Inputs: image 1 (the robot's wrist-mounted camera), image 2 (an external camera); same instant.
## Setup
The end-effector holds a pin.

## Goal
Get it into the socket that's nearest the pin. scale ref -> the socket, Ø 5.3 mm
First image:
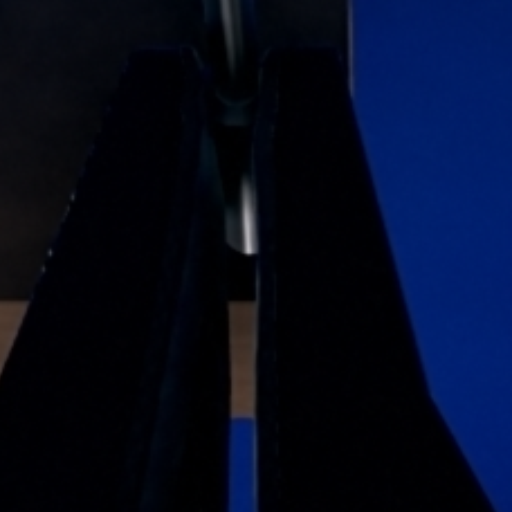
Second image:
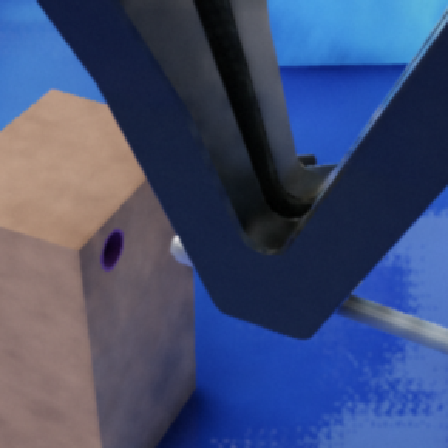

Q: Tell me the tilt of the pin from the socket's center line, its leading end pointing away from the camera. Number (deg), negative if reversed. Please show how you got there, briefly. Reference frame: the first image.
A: If it were straight, the pin would be seen about 27° from end-on
It's seen about 31° from end-on
Its rear end leans 31 - 27 = 4° away from the camera, so its leading end points towards the camera
Answer: -4
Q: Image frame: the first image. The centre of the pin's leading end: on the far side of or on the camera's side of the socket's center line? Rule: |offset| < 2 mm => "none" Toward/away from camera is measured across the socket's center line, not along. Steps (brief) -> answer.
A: The first image: leading end at [252, 238], socket at [254, 237]
The second image: leading end at [174, 242], socket at [112, 249]
Let g be the gap along the axis, d the offset away from the first image's camera, and s the offset to the right in the first image
s ≈ -0.2 mm
In the first image it looks -0.1 mm out along the axis: 0.46 g + 0.89 d = -0.1
In the second image it looks 7.1 mm out along the axis: 0.91 g + 0.32 d - 0.26 s = 7.1
Solving: g = 9.5 mm, d = -5.0 mm
Answer: Camera's side
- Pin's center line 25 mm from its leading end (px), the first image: [232, 40]
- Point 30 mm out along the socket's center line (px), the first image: [229, 34]
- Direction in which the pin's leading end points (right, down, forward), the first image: [0.10, 0.66, 0.75]
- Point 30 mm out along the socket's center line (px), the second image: [318, 313]
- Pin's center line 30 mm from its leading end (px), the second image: [387, 320]
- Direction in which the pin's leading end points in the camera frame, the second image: [-0.94, -0.34, 0.08]
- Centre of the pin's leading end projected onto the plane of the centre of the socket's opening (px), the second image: [108, 222]
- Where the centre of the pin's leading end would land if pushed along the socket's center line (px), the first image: [259, 294]
